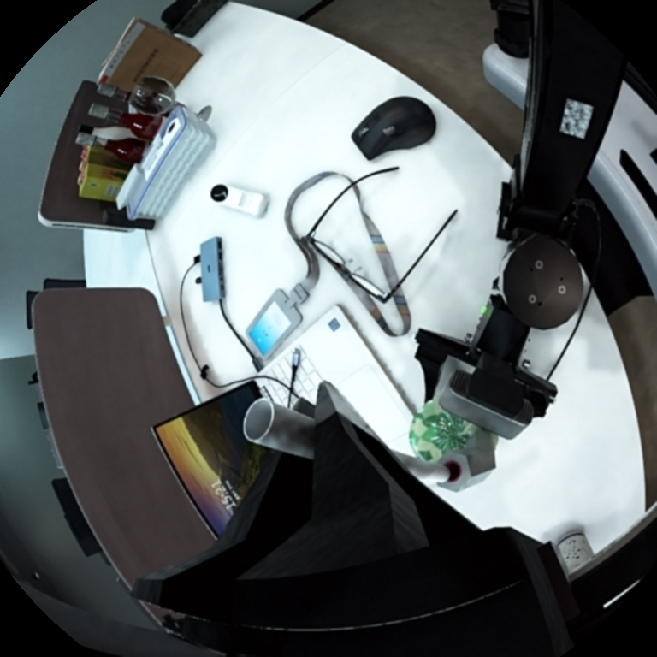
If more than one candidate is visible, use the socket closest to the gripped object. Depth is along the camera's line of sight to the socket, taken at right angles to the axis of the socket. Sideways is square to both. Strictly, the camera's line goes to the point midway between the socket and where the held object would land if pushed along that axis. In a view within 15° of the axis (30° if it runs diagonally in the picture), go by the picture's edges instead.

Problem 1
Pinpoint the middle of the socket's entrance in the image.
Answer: (451, 471)

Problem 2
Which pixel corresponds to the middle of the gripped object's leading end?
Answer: (442, 474)

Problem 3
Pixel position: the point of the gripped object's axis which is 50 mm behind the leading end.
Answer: (416, 468)

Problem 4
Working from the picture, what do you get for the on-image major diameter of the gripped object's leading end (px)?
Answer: 17 px

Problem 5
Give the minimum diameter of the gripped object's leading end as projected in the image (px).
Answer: 15 px

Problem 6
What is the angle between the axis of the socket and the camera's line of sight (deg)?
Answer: 26°

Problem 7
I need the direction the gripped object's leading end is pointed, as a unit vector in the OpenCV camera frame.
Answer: [0.61, 0.50, 0.62]

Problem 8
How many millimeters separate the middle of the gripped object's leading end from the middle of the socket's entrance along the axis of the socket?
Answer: 3.9 mm

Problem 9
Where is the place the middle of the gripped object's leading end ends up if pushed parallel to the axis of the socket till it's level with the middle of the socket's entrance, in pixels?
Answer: (444, 473)

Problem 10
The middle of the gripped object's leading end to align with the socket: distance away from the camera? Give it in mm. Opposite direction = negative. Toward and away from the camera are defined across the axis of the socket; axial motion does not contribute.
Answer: -5.3

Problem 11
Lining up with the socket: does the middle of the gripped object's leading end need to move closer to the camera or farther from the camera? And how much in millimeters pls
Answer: closer, 5.3 mm

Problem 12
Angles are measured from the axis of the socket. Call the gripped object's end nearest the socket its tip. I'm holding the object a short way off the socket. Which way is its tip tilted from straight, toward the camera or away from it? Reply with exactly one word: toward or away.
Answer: away

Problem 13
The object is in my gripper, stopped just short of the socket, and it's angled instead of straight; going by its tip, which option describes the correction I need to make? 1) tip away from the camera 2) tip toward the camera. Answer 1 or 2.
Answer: 2

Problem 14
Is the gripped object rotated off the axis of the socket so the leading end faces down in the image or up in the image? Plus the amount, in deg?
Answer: down, 7°
